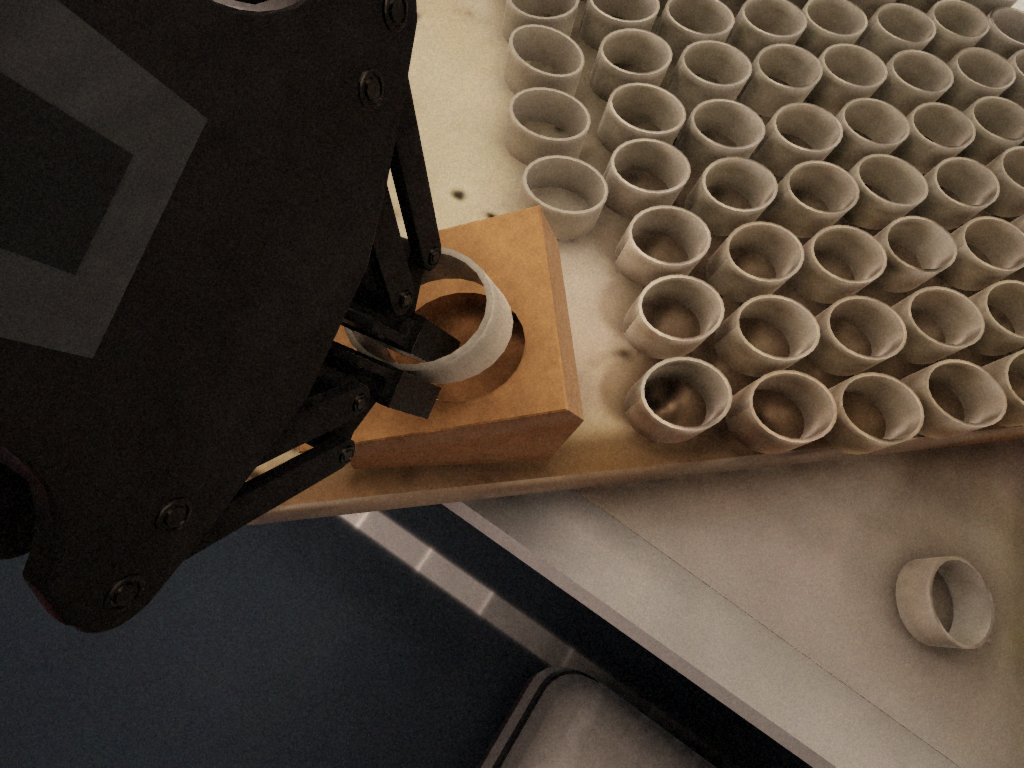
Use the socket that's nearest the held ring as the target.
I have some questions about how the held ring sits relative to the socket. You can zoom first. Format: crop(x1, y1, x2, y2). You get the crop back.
crop(340, 200, 620, 480)
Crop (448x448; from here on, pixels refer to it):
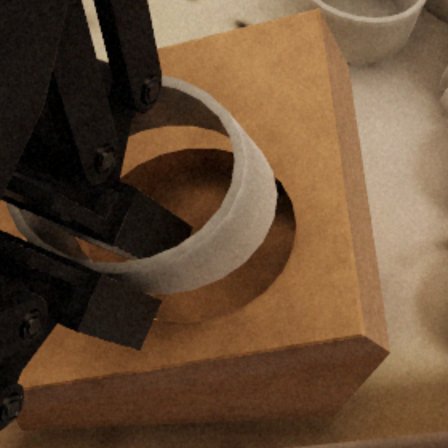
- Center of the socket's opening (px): [188, 234]
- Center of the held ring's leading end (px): [167, 204]
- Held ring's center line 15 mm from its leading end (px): [128, 177]
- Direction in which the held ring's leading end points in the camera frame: [0.24, 0.16, 0.96]
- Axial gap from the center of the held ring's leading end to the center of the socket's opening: 0.009 m
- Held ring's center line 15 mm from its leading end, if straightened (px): [125, 177]
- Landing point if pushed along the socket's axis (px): [188, 218]

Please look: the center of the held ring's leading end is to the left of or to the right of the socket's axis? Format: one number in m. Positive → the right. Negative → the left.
0.000

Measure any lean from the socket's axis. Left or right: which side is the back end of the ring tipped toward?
Right

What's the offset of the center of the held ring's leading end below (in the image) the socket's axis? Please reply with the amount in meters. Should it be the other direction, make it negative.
-0.003
